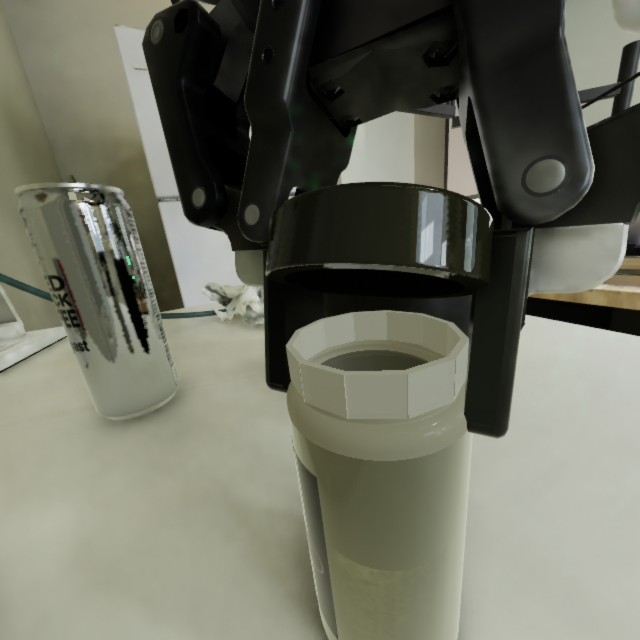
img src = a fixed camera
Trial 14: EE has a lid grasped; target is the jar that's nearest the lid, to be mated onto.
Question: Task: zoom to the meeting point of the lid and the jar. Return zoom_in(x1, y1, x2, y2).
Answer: zoom_in(230, 190, 560, 520)
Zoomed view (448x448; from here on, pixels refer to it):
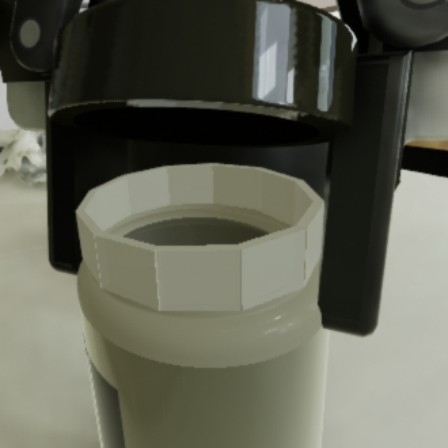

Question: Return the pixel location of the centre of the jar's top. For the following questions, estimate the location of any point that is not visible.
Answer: (192, 195)

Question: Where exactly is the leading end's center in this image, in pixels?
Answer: (189, 131)

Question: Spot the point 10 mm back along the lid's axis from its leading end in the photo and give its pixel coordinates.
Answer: (194, 69)

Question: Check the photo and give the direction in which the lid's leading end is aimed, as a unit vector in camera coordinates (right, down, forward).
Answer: [-0.08, 1.00, -0.01]

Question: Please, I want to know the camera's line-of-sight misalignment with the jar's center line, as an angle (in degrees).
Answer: 69°

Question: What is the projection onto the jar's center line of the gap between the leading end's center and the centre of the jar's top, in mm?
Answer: 10.7 mm

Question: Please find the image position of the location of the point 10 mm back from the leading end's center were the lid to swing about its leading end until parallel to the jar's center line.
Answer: (185, 66)

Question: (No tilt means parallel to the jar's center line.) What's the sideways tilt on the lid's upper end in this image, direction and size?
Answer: Right, 7°

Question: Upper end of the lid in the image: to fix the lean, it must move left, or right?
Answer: left

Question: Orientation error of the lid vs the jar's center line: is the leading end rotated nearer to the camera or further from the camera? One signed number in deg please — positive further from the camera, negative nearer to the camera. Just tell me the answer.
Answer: -19
